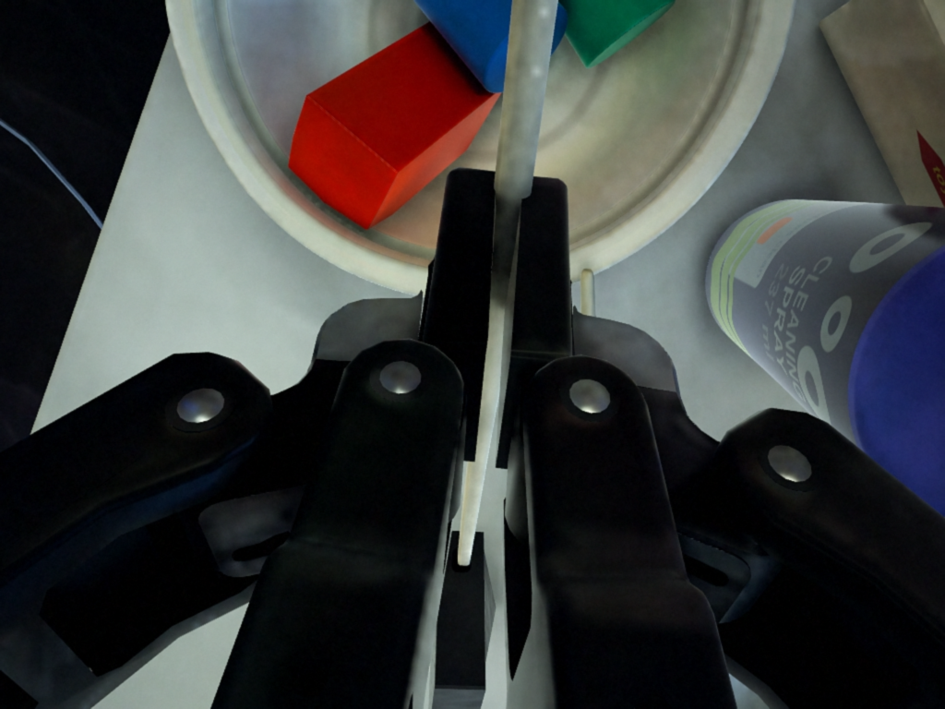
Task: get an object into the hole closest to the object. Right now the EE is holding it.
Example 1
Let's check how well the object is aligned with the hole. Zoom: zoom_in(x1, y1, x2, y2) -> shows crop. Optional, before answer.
zoom_in(420, 490, 530, 600)
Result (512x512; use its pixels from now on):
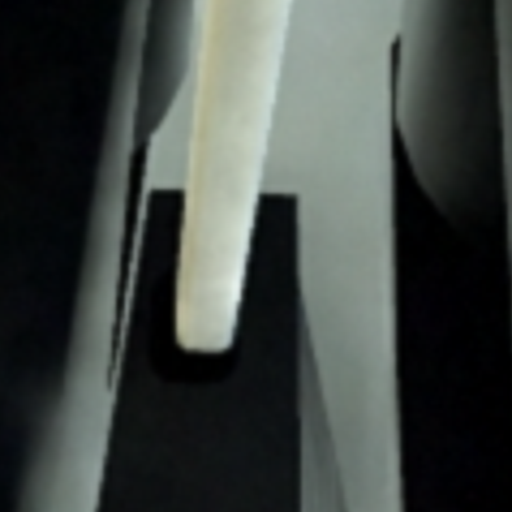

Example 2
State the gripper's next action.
Swing the object's rear end 4 degrees away from the camera, pivoting on its leading end. Then push it straight in.

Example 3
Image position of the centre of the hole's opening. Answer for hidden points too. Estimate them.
(195, 325)

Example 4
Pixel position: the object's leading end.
(205, 306)

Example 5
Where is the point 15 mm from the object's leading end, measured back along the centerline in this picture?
(219, 191)

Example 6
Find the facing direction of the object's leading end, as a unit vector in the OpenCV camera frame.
[-0.06, 0.63, 0.78]

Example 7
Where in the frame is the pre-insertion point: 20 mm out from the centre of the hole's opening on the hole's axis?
(222, 150)

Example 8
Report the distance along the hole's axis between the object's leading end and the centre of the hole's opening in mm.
3.3 mm

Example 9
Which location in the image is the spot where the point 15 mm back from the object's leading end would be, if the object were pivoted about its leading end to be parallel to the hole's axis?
(225, 174)

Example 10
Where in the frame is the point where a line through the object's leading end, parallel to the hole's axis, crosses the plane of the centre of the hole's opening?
(201, 333)
